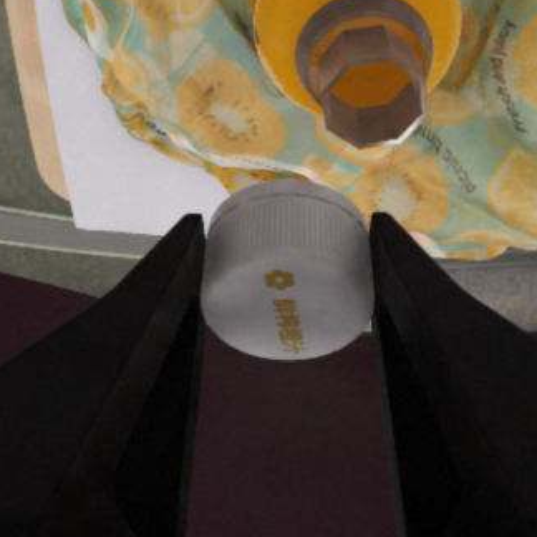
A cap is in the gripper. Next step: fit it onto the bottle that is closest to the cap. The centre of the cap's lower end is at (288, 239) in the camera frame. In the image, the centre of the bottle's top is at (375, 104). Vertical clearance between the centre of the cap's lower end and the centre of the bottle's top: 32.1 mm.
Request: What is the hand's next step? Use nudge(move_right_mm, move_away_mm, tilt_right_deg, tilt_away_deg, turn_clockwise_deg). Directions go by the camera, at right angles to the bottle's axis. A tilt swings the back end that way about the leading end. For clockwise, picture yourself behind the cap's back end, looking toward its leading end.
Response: nudge(20.7, -9.0, 0, -1, 0)
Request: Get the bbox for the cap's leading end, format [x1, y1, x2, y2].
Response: [207, 178, 368, 290]
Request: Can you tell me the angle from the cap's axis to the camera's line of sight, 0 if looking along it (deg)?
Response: 45
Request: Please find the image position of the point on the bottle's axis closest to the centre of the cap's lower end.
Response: (394, 194)
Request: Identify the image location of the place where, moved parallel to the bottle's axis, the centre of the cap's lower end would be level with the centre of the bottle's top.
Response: (289, 144)
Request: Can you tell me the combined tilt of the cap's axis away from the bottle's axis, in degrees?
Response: 1
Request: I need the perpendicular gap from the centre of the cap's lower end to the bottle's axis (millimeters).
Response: 22.6
